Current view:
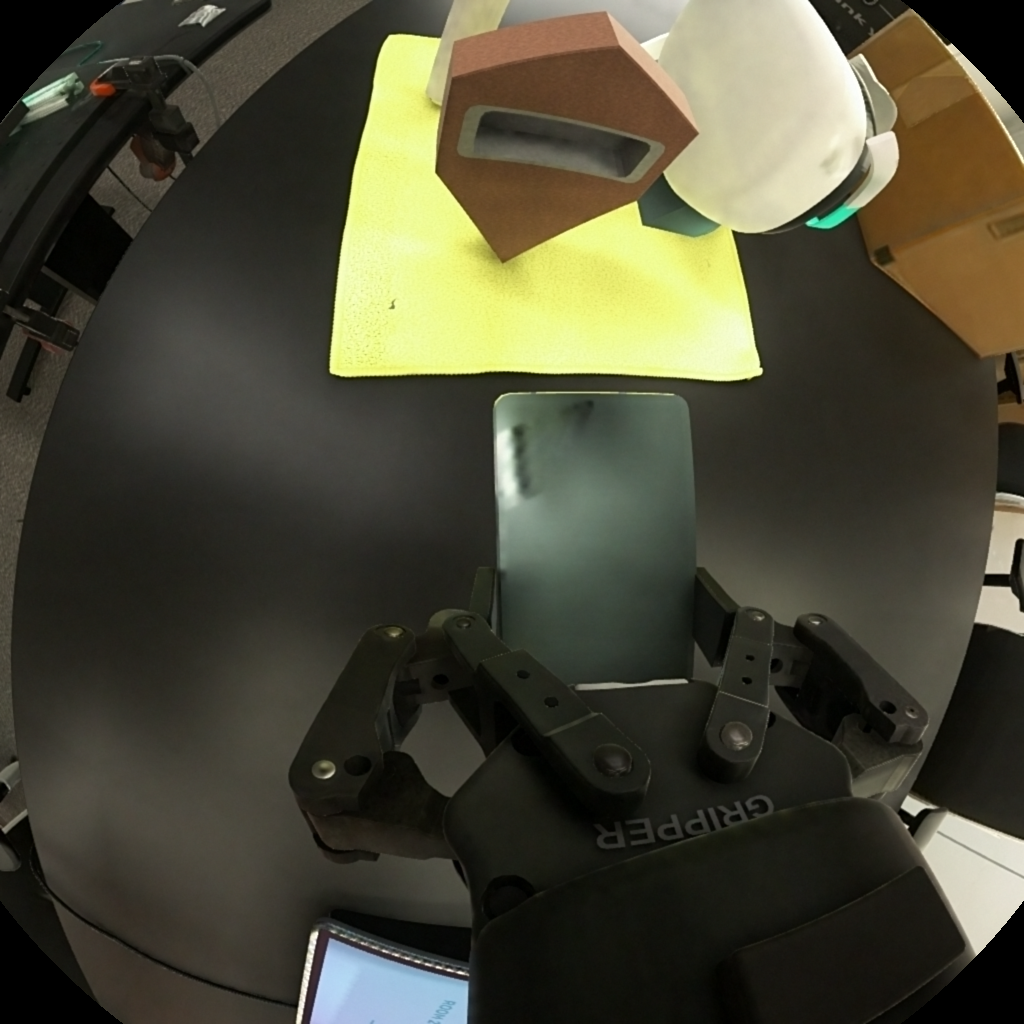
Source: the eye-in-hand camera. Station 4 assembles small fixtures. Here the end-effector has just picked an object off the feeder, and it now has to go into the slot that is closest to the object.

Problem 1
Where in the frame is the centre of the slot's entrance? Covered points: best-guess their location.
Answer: [562, 144]

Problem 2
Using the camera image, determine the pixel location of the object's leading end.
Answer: [589, 398]

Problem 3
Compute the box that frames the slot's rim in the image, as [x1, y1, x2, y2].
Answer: [470, 109, 654, 179]

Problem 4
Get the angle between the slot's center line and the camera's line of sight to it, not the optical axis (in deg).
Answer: 46

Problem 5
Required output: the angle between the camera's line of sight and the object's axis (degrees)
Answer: 74

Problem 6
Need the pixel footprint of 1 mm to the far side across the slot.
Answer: 1.4

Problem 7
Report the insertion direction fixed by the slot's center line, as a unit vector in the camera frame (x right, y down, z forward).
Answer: [-0.04, -1.00, -0.04]

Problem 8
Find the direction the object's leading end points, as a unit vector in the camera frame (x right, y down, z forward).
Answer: [-0.03, -1.00, 0.02]

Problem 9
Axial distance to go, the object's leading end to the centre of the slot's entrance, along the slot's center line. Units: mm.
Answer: 116.8 mm

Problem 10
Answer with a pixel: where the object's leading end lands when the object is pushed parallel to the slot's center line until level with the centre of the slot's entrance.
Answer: [565, 162]

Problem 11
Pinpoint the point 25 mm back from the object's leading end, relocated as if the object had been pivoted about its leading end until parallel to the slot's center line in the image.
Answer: [593, 464]

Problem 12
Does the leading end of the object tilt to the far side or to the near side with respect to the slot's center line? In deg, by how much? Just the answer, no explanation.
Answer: 4° to the far side

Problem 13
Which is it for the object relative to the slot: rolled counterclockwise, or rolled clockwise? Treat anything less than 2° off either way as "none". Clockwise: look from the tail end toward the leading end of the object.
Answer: counterclockwise

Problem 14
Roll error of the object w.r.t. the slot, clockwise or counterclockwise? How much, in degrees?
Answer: 14° counterclockwise

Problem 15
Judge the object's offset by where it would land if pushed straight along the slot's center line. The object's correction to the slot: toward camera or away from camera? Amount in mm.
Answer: Toward camera, 12.7 mm.

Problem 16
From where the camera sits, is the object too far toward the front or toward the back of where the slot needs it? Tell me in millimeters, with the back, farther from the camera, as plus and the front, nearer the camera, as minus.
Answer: +12.7 mm
